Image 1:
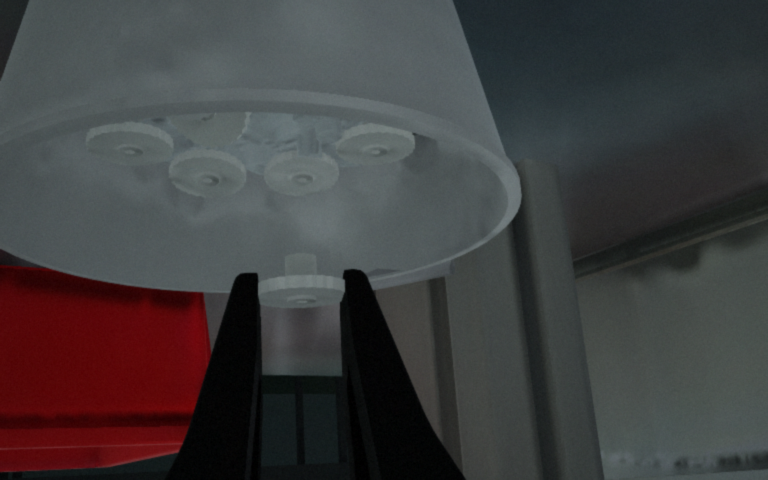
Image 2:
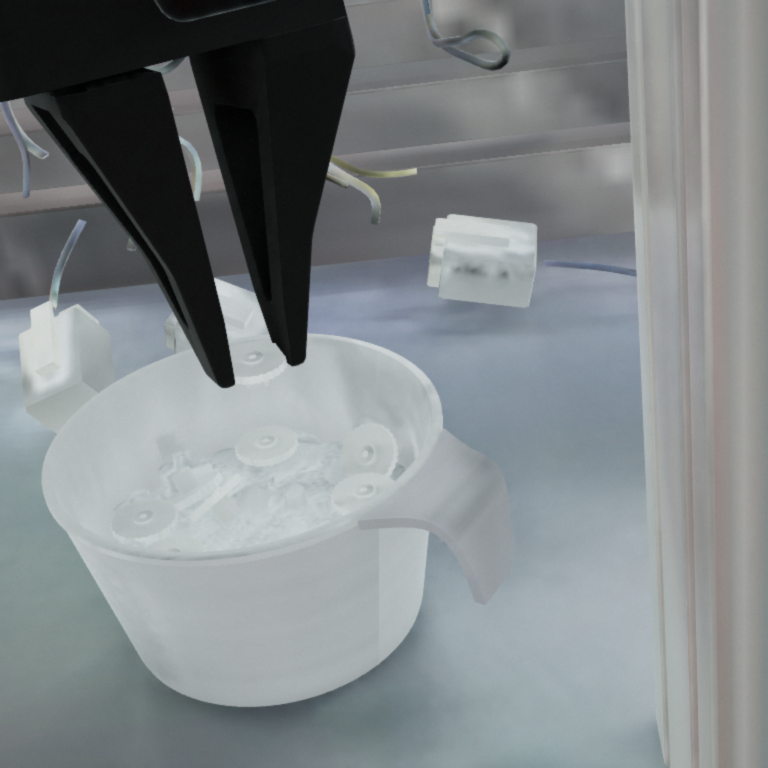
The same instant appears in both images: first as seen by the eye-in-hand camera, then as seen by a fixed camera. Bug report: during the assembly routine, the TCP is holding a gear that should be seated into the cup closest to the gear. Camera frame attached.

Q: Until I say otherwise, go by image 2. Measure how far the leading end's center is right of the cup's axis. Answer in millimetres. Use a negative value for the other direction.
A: +6.0
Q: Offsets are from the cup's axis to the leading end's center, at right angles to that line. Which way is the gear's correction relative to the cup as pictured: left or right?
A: Left
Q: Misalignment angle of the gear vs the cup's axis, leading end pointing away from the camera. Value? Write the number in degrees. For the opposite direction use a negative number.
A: +1
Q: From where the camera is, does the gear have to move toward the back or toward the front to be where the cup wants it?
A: front
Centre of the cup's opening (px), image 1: [256, 228]
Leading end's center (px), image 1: [300, 257]
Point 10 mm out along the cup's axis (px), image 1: [257, 283]
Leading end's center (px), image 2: [258, 384]
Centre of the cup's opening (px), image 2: [241, 432]
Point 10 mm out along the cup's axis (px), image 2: [233, 396]
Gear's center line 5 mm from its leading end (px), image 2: [254, 366]
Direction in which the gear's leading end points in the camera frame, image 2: [0.12, 0.84, 0.53]
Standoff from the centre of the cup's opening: 7.3 mm
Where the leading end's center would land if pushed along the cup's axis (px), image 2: [263, 410]
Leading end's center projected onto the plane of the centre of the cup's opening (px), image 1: [299, 216]
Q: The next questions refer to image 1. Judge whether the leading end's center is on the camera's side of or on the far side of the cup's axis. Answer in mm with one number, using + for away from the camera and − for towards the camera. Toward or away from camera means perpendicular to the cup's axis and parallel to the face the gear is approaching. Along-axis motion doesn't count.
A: -6.2
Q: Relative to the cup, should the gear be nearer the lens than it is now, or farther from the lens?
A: Farther
